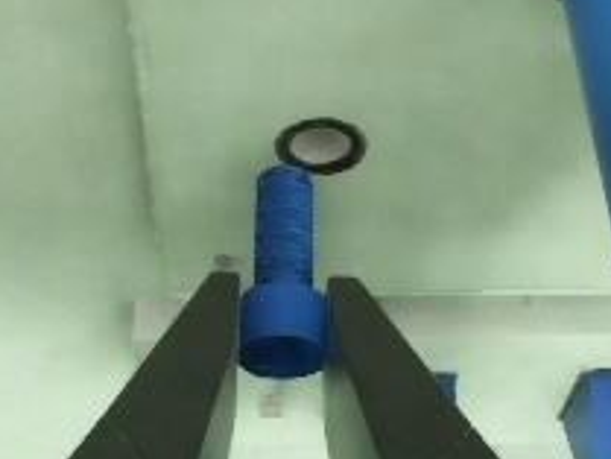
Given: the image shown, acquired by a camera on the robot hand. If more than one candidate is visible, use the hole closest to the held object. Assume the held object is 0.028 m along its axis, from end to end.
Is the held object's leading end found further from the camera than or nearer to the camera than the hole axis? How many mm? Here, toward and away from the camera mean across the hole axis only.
Further, 3.9 mm
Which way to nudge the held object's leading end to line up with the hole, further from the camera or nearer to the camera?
Nearer
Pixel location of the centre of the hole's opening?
x=320, y=148
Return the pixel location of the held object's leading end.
x=284, y=182
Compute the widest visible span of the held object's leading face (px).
56 px
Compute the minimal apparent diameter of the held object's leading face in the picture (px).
34 px
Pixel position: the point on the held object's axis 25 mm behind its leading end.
x=282, y=339
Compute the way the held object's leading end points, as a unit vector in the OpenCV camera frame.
[0.01, -0.84, 0.55]
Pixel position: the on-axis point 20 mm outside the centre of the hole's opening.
x=327, y=270
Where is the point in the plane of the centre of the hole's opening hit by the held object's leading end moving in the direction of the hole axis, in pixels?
x=284, y=166
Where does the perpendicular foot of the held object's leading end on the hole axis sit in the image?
x=321, y=163
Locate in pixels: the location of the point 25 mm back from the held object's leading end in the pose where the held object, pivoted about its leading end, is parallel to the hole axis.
x=289, y=339
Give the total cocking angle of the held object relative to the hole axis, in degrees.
2°
